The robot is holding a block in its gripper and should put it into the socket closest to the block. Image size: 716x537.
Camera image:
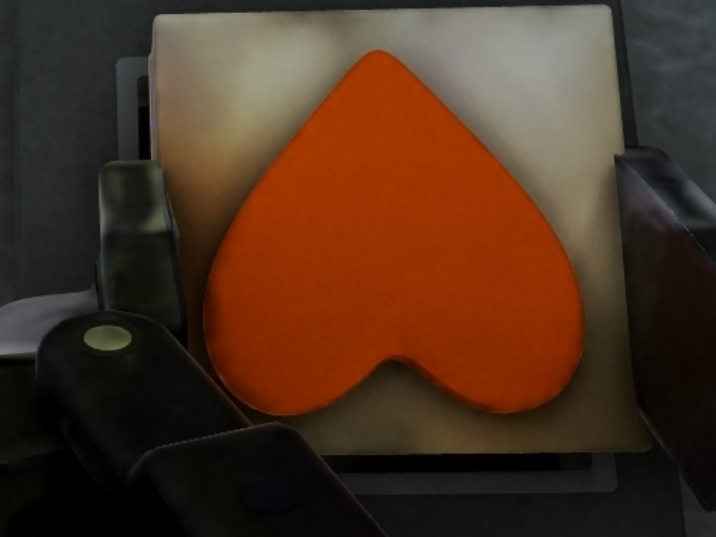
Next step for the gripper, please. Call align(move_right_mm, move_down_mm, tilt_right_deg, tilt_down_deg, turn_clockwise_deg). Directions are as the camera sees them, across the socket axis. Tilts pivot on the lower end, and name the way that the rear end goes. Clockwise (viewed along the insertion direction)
align(-0.1, 0.7, 0, -4, 0)
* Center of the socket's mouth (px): (355, 264)
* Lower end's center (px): (365, 247)
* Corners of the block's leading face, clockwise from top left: (148, 56), (562, 47), (597, 452), (158, 456)
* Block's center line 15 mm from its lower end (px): (389, 228)
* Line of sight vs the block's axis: 12.6°
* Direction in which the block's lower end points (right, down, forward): [0.04, 0.21, 0.98]
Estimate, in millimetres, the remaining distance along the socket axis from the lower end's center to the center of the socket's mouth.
Unclear when looking along the axis: roughly 1 to 21 mm. A look from the side would help.
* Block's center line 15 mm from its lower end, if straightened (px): (387, 219)
